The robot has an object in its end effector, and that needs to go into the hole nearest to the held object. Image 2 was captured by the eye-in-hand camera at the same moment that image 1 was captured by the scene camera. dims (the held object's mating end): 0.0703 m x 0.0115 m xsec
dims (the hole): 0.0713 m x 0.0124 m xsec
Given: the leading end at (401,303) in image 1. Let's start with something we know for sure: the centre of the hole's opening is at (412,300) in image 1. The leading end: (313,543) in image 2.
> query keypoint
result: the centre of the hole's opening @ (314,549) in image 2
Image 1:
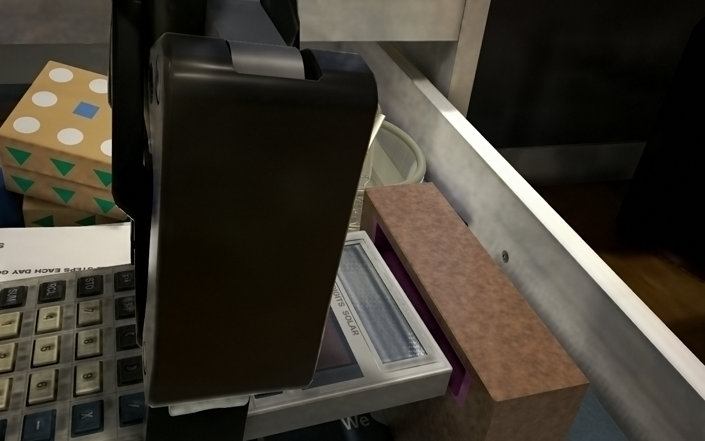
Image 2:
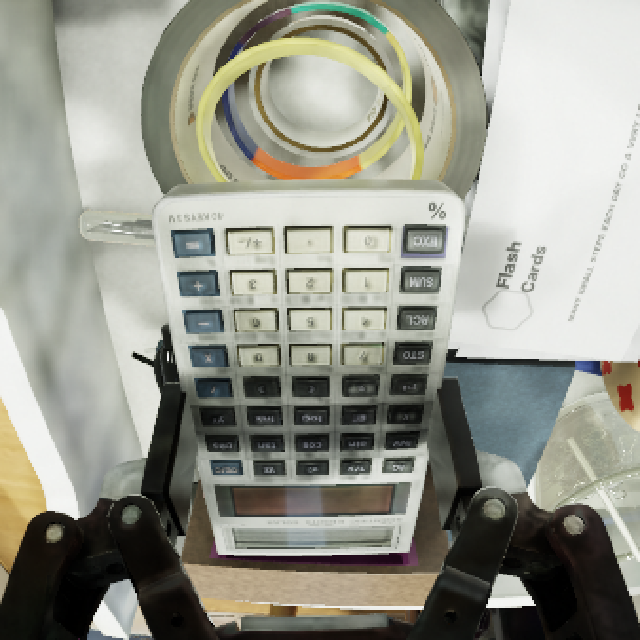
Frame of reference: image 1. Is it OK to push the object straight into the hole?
Not yet. Roll the object 3 degrees clockwise, as seen from its tail end. Then push it straight in.
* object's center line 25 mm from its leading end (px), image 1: (324,316)
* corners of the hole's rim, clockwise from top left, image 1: (377,221), (465,369), (457,401), (373,249)
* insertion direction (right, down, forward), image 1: [0.95, -0.09, 0.30]
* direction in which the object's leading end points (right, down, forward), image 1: [0.95, -0.13, 0.30]
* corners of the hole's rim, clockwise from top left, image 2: (223,530), (407,537), (409,564), (218,557)
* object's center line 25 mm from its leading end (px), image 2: (313,502)
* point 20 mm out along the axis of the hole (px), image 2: (314,519)
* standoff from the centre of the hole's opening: 4 mm
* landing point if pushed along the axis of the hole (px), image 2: (313,548)
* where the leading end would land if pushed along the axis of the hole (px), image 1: (412,301)
